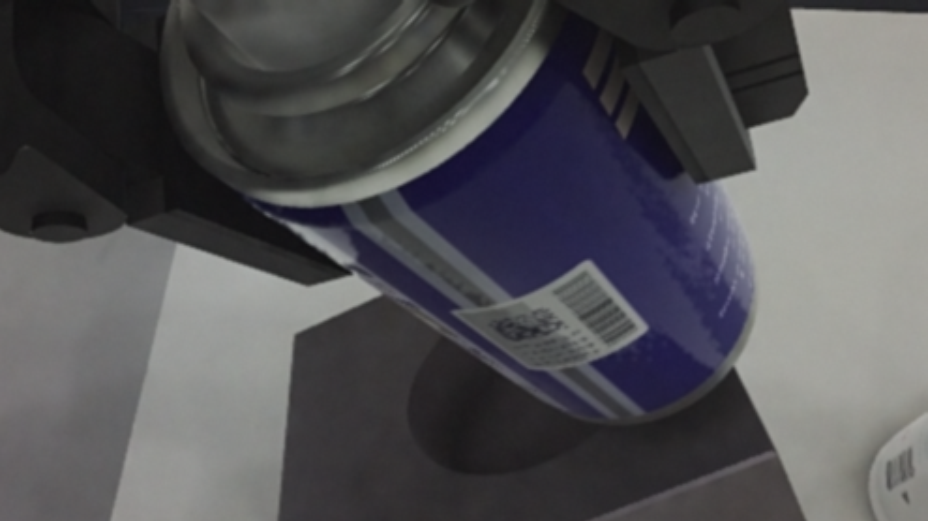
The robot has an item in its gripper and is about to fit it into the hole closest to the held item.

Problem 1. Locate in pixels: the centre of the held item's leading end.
[624, 297]

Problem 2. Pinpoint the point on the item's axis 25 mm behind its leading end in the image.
[576, 240]

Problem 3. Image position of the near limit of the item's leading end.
[698, 401]

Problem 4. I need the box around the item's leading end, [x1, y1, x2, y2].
[504, 179, 759, 425]

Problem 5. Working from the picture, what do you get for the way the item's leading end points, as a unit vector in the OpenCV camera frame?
[0.44, 0.36, 0.82]

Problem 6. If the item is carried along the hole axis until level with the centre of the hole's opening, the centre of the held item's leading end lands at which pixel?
[649, 348]

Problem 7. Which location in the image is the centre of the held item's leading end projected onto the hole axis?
[494, 320]

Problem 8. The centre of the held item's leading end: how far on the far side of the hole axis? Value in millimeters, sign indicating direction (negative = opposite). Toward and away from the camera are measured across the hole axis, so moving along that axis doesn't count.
-12

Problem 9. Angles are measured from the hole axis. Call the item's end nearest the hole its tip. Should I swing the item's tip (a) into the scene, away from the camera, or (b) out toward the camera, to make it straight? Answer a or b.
b

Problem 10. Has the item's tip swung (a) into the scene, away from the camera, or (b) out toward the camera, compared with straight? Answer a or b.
a

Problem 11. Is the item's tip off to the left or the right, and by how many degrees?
The right, 9°

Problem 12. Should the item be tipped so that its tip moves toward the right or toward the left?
Its tip should move toward the left.
